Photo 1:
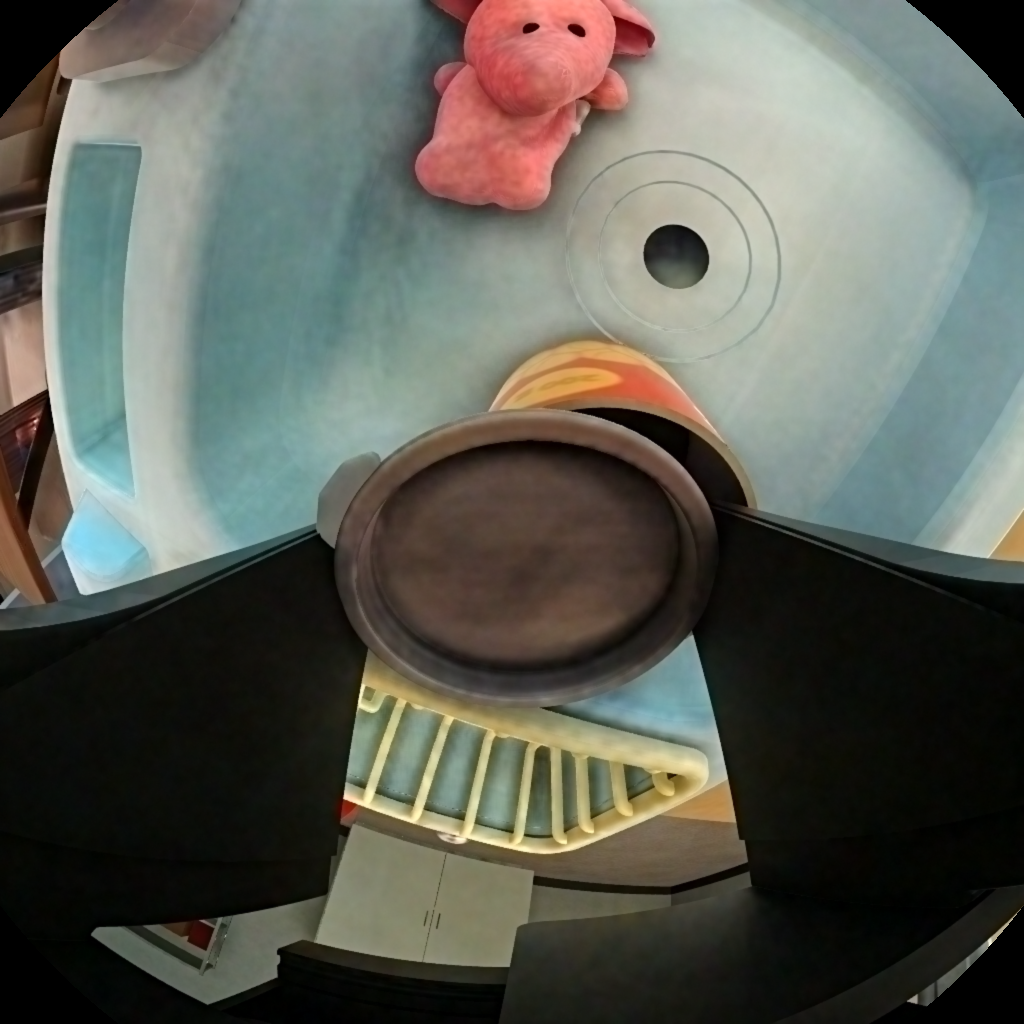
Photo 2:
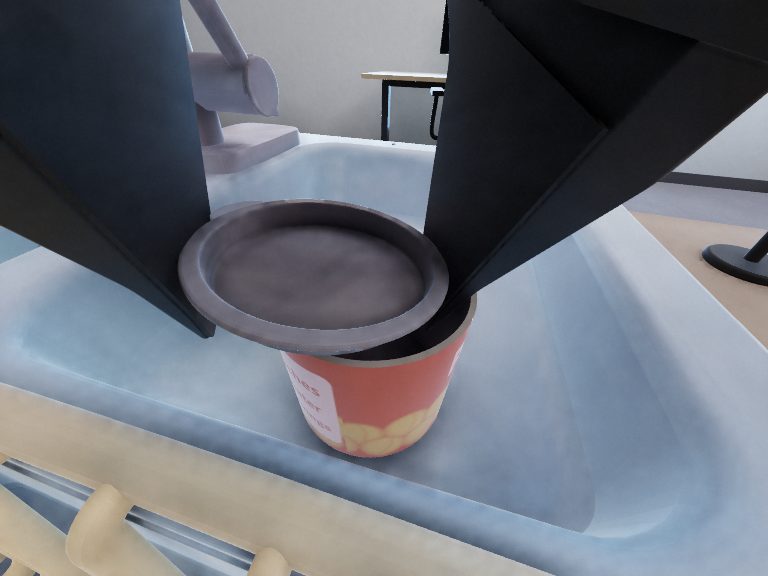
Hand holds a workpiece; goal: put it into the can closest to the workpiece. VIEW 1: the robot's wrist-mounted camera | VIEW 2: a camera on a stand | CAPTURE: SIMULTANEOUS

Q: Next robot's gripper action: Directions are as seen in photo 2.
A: Tilt the workpiece's tail end 8° left, pivoting on its leading end. Shift the workpiece 13 mm right and 1 mm away from the camera. Then guide it straight in.
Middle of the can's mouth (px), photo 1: (598, 557)
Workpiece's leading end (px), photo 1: (527, 571)
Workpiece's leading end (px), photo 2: (326, 273)
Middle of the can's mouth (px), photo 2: (372, 280)
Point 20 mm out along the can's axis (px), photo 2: (372, 220)
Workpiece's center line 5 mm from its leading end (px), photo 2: (327, 258)
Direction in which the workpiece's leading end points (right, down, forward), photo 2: [-0.17, 0.77, 0.61]
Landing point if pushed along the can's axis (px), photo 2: (328, 285)
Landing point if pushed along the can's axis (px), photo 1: (529, 556)
